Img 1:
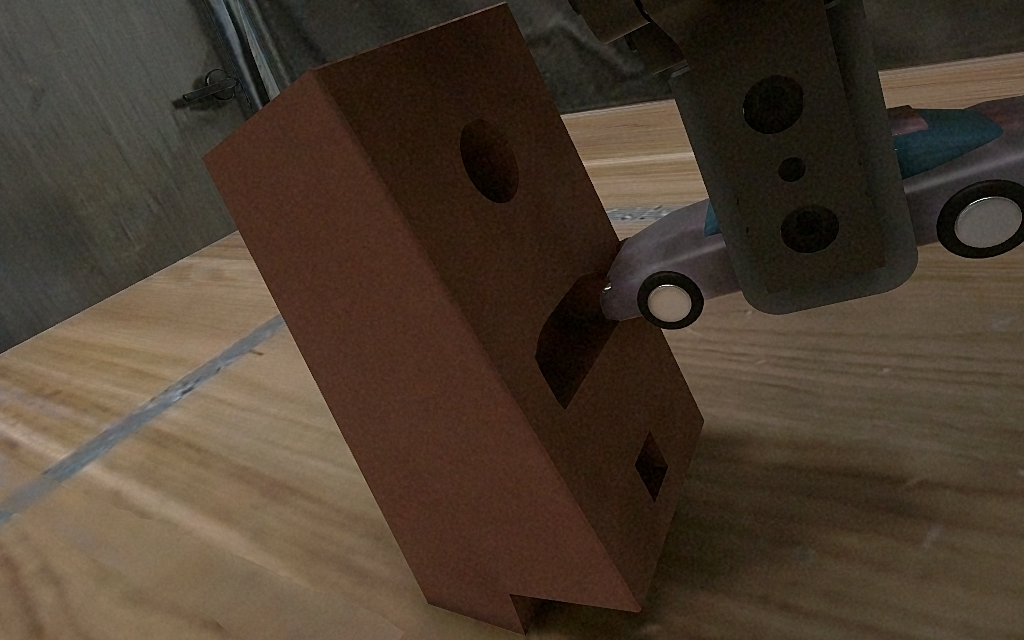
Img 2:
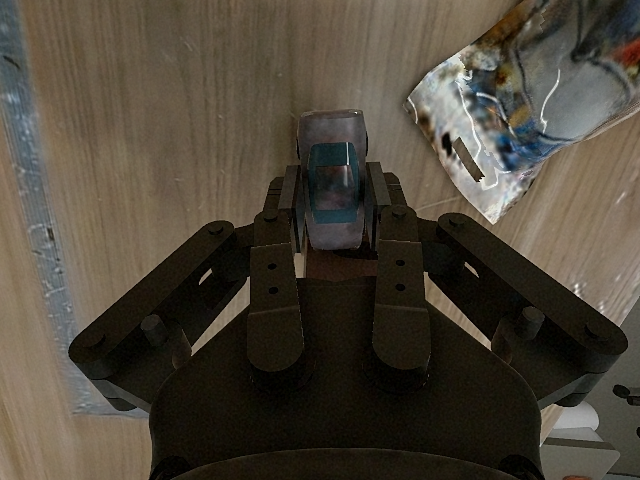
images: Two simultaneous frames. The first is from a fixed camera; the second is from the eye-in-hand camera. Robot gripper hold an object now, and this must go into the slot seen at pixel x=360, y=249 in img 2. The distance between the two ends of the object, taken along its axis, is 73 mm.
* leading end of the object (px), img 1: x=607, y=281
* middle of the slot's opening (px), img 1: x=579, y=329
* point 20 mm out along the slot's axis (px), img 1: x=681, y=308
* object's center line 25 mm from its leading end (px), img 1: x=736, y=243
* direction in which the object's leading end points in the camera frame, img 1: [-0.83, 0.24, 0.50]
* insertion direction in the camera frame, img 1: [-0.76, 0.18, 0.63]
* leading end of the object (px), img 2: x=336, y=248
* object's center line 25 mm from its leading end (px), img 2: x=334, y=209
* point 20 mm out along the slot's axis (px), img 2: x=367, y=220
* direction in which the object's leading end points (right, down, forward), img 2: [0.06, 0.76, 0.64]
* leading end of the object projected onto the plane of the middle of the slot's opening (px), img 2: x=335, y=250
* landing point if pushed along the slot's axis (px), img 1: x=600, y=283

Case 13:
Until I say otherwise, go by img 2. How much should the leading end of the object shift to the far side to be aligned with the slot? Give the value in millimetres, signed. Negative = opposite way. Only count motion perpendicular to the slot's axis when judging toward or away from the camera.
5

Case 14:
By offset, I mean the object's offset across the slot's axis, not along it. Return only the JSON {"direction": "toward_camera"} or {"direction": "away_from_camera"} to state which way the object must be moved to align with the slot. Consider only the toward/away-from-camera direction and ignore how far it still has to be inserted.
{"direction": "away_from_camera"}

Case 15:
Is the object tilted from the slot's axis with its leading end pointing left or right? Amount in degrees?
9° right

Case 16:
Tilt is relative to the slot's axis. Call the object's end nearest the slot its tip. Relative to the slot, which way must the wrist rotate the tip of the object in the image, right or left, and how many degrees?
Left, 9 degrees

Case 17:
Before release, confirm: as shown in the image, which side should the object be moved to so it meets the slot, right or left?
Right

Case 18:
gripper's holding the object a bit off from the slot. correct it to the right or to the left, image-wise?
to the right
